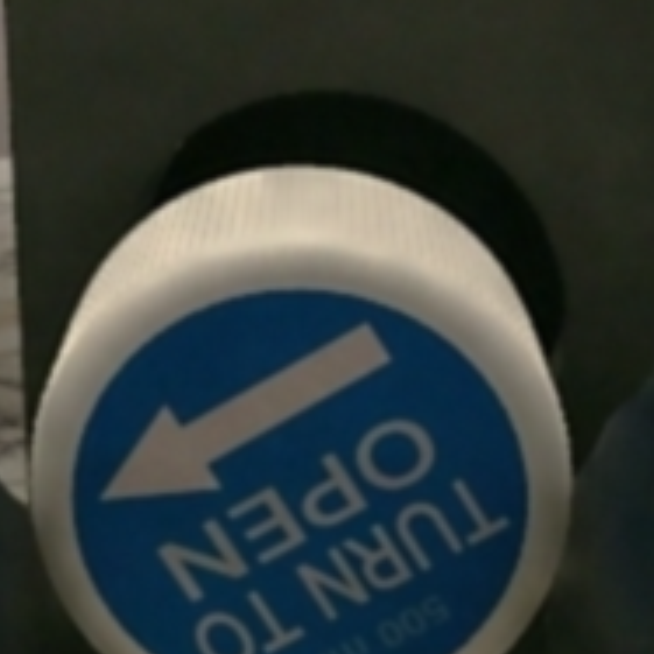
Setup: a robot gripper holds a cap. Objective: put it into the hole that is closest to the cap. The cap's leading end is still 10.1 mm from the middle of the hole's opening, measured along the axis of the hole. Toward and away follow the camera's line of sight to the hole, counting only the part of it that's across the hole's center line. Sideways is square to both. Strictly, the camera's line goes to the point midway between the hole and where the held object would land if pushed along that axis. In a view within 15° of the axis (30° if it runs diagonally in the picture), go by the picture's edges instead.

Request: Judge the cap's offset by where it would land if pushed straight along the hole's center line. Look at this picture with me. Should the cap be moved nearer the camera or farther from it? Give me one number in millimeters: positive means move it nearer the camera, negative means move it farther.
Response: +1.8 mm
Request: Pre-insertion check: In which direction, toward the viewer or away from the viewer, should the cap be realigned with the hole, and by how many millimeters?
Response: Toward the viewer, 1.8 mm
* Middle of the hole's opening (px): (331, 315)
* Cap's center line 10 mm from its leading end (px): (299, 462)
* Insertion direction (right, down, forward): [0.21, -0.26, 0.94]
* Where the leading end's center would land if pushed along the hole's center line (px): (326, 339)
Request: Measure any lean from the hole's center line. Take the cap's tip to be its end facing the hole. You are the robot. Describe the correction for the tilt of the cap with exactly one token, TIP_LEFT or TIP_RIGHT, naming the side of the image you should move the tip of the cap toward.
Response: TIP_RIGHT
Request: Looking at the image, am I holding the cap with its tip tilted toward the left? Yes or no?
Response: Yes
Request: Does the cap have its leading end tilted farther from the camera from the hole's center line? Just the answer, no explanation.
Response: Yes
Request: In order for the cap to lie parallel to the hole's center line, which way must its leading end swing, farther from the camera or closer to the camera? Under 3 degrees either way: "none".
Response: Closer
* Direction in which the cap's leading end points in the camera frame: [0.04, -0.25, 0.97]
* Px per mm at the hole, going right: 14.7
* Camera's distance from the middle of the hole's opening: 11.2 cm
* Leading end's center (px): (300, 396)
